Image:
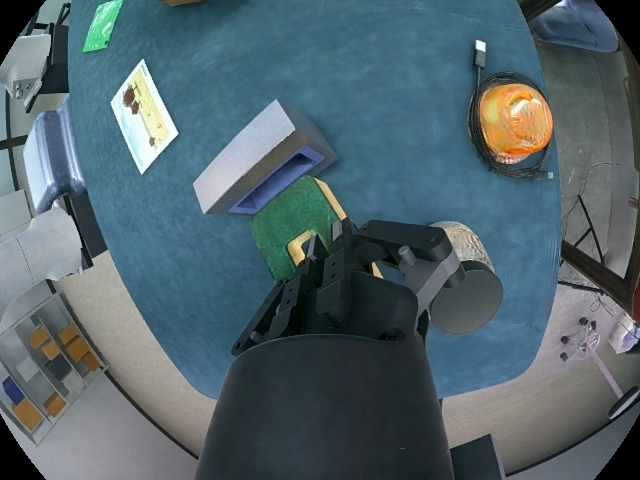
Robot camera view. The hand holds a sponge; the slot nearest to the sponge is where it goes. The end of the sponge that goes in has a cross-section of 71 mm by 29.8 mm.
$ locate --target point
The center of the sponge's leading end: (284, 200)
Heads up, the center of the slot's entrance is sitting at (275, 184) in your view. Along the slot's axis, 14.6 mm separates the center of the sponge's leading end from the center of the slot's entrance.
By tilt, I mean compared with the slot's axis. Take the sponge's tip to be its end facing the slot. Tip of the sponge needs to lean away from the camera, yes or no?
No
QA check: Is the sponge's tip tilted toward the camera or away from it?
The tip is tilted 3° away from the camera.
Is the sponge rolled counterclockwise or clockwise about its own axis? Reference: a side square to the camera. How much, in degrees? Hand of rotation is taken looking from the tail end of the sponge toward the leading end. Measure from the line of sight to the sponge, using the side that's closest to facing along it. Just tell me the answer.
24 degrees counterclockwise
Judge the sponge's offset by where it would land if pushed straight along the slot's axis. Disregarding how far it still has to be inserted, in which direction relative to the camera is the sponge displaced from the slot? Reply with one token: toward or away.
away
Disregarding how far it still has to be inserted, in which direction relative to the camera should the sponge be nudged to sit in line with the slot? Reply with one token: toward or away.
toward
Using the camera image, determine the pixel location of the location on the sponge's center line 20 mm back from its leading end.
(294, 219)
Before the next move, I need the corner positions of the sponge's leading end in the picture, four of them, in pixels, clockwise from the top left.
(247, 220), (305, 172), (320, 180), (267, 222)
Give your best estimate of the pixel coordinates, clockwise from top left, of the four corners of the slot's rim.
(235, 207), (298, 152), (317, 162), (258, 209)
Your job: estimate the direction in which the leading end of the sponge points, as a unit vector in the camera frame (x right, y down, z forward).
[-0.48, -0.85, 0.22]
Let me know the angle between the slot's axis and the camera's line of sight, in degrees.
64
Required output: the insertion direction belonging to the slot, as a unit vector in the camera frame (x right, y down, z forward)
[-0.47, -0.86, 0.18]
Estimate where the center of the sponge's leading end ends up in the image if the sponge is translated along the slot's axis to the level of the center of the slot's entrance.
(277, 186)
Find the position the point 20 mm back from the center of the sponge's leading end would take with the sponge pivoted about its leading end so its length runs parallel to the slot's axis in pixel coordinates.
(294, 219)
